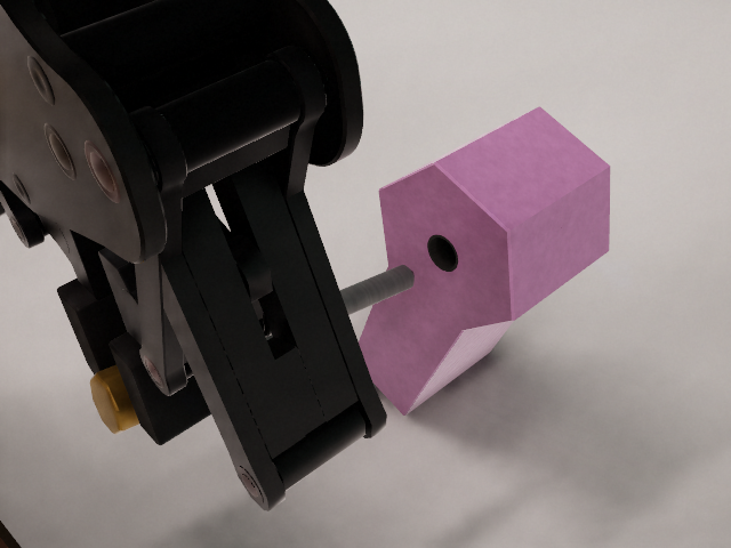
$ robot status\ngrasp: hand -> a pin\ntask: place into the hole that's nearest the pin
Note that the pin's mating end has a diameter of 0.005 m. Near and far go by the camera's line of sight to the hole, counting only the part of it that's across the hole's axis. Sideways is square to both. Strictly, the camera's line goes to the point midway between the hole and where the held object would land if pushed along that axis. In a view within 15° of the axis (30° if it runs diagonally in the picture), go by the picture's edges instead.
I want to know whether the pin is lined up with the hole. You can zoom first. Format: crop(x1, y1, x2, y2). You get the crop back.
crop(320, 180, 480, 340)
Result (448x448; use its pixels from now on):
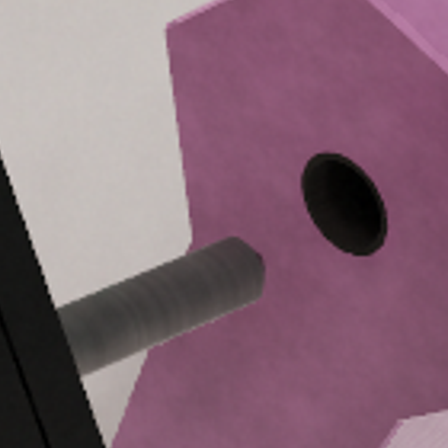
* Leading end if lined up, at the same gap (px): (265, 253)
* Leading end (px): (254, 263)
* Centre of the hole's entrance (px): (343, 204)
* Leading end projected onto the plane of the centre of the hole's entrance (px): (332, 215)
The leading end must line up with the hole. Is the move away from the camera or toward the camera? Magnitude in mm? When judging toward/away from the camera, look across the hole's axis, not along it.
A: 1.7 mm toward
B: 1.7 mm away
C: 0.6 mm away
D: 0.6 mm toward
A
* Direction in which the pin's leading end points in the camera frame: [0.77, -0.32, 0.55]
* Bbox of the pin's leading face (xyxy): [231, 230, 278, 297]
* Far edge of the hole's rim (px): (318, 220)
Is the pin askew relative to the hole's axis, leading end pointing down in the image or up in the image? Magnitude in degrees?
7.1° down
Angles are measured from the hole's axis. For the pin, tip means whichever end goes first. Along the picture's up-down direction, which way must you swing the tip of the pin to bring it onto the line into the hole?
Upward
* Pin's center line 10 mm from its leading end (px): (146, 309)
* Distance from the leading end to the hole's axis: 1.8 mm
